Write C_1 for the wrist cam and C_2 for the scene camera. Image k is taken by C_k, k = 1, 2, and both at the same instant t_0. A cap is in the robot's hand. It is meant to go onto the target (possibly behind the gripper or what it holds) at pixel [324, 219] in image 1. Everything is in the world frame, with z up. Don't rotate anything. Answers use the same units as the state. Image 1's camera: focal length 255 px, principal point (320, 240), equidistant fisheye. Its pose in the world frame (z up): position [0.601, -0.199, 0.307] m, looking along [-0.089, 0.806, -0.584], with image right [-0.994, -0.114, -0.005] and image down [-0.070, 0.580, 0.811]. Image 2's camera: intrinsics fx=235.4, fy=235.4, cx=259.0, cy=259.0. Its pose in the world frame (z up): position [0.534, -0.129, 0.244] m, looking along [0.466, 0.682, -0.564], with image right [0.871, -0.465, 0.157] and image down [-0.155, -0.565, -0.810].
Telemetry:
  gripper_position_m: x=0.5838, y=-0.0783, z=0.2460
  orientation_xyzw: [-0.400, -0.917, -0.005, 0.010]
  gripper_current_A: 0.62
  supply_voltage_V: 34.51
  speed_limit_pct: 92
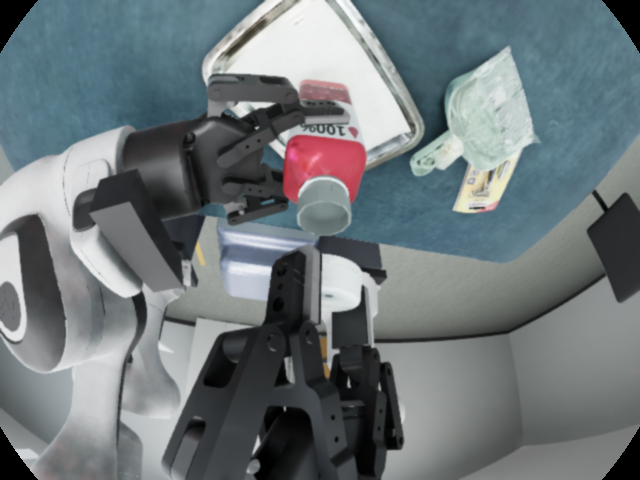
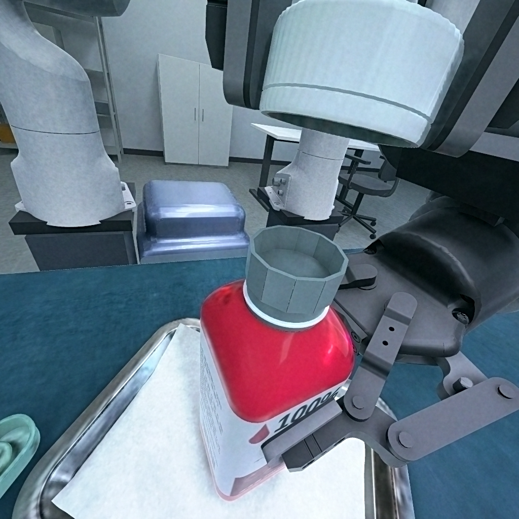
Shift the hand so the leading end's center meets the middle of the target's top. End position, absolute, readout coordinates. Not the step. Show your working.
Now at x=0.5838, y=-0.0783, z=0.2460
Move by x=0.0001, y=0.0003, z=-0.0372
x: 0.5838 + 0.0001 = 0.5839
y: -0.0783 + 0.0003 = -0.0780
z: 0.2460 - 0.0372 = 0.2088
So: x=0.5839, y=-0.0780, z=0.2088
